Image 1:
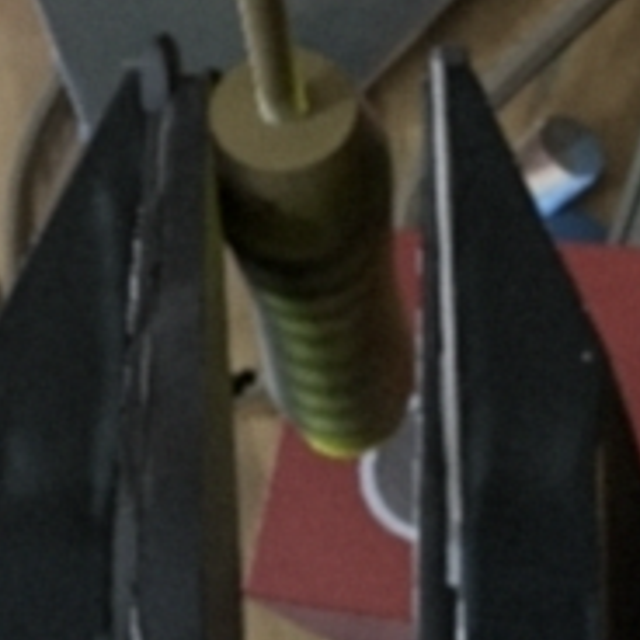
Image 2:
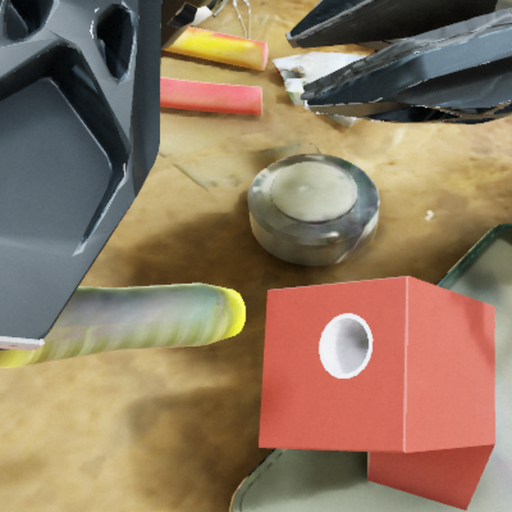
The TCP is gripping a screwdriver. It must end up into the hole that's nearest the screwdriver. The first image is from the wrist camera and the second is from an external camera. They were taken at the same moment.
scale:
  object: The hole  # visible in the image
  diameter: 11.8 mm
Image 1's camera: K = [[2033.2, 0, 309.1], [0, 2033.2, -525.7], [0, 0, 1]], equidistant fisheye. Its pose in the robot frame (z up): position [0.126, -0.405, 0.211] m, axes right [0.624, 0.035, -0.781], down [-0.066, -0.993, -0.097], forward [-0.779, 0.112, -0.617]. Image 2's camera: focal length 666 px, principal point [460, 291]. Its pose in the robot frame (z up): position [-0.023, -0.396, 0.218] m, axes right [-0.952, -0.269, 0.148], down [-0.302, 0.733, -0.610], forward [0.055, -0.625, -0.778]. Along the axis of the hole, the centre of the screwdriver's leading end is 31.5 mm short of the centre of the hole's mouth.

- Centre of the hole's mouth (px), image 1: [440, 465]
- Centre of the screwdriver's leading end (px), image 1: [351, 405]
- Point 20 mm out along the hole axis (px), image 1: [381, 406]
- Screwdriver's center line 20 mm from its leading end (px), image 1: [322, 278]
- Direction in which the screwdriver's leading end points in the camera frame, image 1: [0.11, 0.77, 0.63]
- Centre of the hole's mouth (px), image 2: [345, 345]
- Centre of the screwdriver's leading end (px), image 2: [230, 312]
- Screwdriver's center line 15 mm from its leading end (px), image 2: [148, 317]
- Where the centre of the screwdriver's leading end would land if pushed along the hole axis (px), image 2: [340, 332]
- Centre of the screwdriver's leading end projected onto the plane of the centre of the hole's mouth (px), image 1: [450, 499]
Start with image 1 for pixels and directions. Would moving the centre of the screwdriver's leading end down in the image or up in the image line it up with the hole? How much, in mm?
3.1 mm up
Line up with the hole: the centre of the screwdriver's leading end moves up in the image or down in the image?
Up
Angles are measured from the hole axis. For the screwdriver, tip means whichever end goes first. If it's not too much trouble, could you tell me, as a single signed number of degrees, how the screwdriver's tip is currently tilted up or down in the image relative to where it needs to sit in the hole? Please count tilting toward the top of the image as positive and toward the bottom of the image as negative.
-8°
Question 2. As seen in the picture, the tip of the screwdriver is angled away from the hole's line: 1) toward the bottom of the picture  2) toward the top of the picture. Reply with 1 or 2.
1
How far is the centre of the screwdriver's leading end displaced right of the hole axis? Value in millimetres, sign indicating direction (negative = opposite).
0.7
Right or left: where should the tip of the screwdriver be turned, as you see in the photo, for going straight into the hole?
right
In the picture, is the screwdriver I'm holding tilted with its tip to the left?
Yes
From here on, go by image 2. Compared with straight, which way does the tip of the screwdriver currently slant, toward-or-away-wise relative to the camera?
Toward the camera
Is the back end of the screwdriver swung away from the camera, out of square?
Yes
